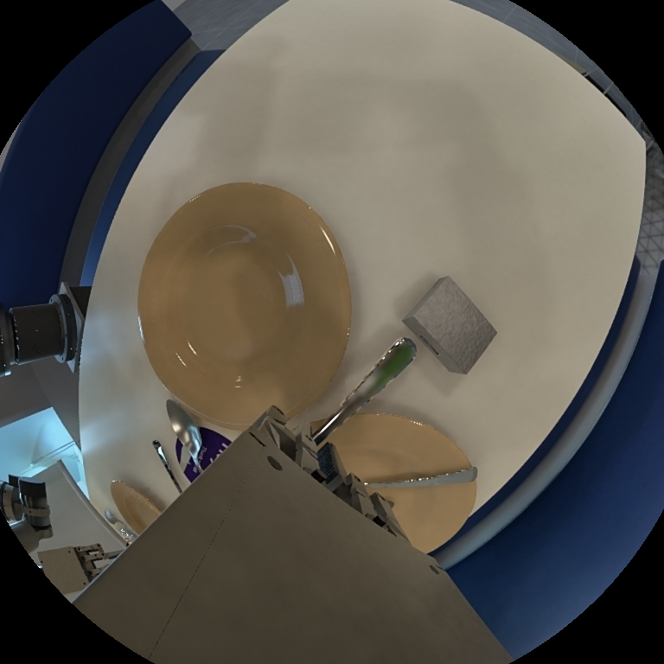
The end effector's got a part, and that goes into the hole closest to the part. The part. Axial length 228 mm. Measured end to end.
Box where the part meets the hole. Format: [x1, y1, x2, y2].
[290, 260, 450, 420]
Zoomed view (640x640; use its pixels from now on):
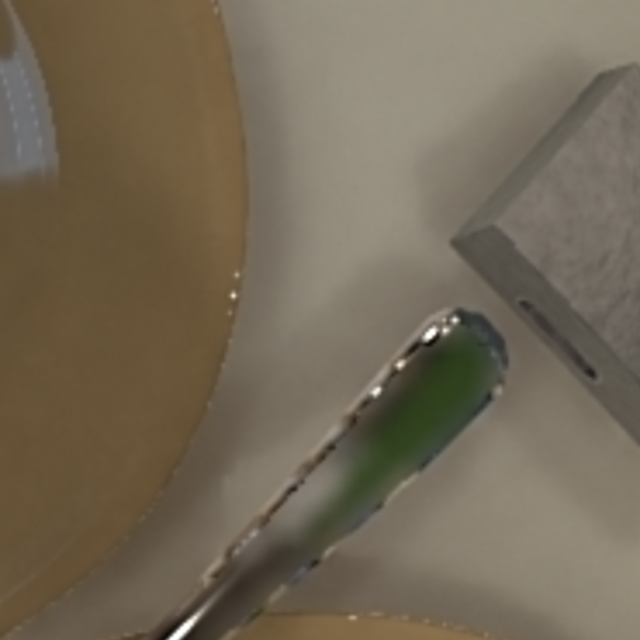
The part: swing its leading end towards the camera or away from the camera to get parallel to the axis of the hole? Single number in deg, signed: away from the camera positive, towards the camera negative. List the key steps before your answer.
If it were straight, the part would be seen about 76° from end-on
It's seen about 75° from end-on
Its back end leans 76 - 75 = 1° towards the camera, so its leading end points away from the camera
So: -1
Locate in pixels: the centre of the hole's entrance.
[559, 340]
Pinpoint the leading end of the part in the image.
[491, 326]
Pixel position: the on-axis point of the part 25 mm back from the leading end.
[396, 428]
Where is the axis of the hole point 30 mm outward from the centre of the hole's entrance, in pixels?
[452, 461]
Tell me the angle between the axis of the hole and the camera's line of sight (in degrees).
74
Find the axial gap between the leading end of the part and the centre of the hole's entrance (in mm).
8.1
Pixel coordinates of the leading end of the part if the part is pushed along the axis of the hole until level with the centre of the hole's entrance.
[520, 294]
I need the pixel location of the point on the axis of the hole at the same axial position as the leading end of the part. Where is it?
[532, 372]
